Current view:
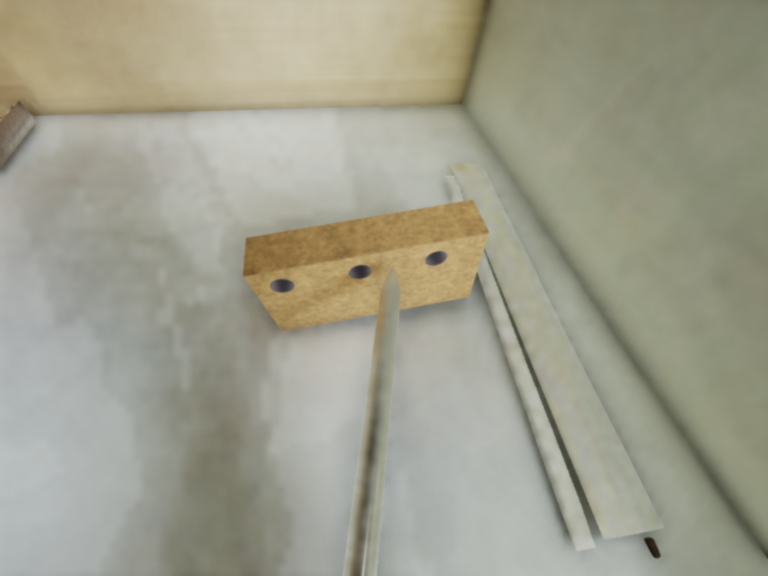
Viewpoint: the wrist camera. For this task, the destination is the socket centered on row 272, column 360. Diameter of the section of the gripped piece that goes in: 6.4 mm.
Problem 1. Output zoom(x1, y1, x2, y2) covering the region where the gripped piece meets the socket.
zoom(310, 170, 500, 360)
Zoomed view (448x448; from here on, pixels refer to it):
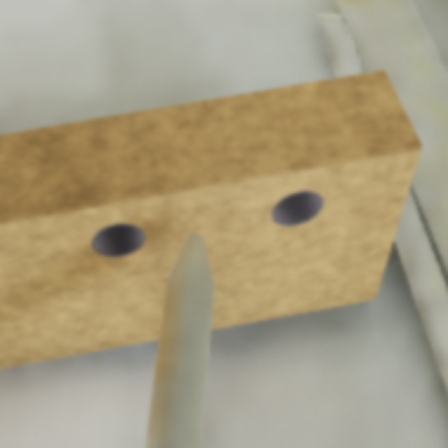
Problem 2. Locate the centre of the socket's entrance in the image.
(118, 240)
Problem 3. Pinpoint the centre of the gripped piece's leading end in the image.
(195, 238)
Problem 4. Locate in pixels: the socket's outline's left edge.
(94, 245)
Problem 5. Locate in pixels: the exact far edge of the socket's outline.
(122, 255)
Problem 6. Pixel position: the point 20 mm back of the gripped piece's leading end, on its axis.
(182, 365)
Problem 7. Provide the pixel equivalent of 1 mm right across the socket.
6.7
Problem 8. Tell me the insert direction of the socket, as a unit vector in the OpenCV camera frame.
[-0.18, -0.81, 0.56]
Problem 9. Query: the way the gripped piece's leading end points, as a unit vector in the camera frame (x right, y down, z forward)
[0.10, -0.81, 0.58]
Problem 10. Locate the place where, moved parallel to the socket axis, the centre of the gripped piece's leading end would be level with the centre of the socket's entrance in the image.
(186, 200)
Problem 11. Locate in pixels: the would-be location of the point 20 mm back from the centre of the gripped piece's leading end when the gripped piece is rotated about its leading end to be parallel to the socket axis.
(227, 365)
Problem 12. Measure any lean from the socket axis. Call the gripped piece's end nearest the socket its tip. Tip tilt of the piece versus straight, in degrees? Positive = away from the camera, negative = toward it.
+2.7°
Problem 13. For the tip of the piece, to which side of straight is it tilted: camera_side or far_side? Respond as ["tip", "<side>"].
["tip", "far_side"]
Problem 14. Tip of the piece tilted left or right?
Right
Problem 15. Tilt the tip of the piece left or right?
Left
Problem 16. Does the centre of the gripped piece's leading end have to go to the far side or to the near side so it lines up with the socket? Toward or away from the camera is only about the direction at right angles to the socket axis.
far side
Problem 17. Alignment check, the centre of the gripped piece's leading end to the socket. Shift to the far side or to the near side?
far side
